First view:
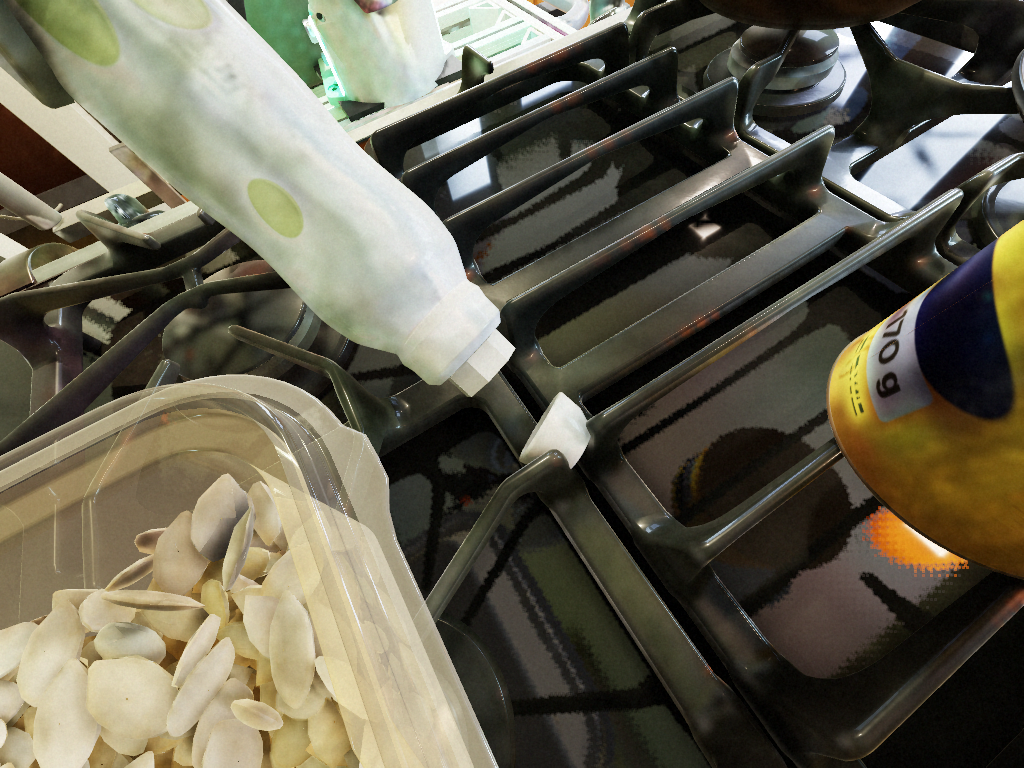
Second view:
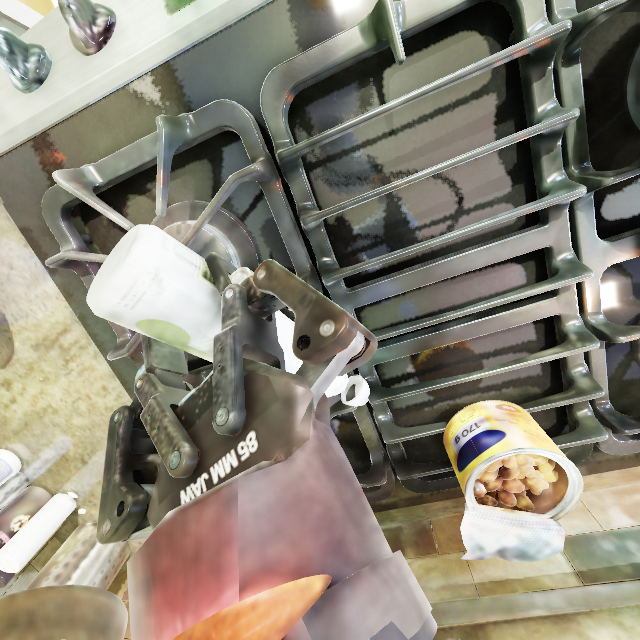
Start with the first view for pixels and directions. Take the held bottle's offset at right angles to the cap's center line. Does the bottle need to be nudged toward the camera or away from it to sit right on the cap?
Away from it

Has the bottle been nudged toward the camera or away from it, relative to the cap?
Toward it

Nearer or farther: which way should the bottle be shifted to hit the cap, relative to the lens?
Farther

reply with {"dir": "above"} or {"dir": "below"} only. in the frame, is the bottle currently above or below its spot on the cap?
{"dir": "above"}

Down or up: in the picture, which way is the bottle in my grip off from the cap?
up

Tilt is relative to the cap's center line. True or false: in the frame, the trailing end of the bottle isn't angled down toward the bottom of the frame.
True

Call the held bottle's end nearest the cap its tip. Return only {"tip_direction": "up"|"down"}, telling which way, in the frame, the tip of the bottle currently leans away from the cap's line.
{"tip_direction": "down"}

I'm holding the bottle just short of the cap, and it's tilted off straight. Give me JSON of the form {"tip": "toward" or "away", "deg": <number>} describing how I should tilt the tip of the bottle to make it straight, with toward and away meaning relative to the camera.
{"tip": "toward", "deg": 15}
